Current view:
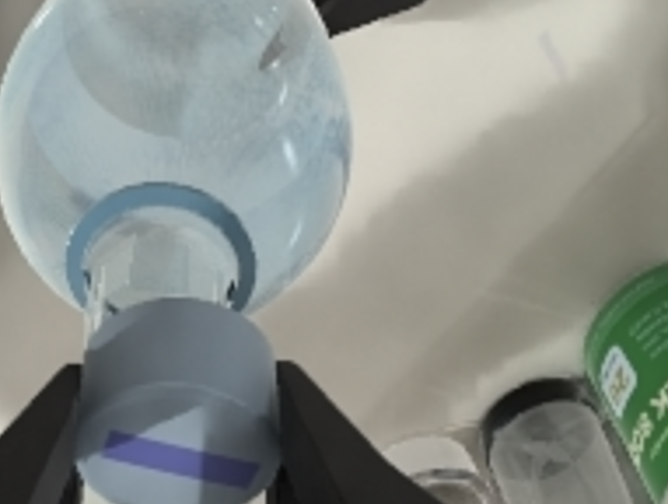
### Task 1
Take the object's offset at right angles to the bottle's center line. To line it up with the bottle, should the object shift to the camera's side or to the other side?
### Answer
the camera's side

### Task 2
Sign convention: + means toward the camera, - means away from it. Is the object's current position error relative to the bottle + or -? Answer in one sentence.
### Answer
The error is -.

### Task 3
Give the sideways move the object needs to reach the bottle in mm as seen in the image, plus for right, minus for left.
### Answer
-4.1 mm

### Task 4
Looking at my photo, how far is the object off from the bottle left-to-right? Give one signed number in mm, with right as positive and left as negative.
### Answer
+4.1 mm

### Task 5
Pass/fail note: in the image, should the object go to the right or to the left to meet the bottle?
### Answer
To the left
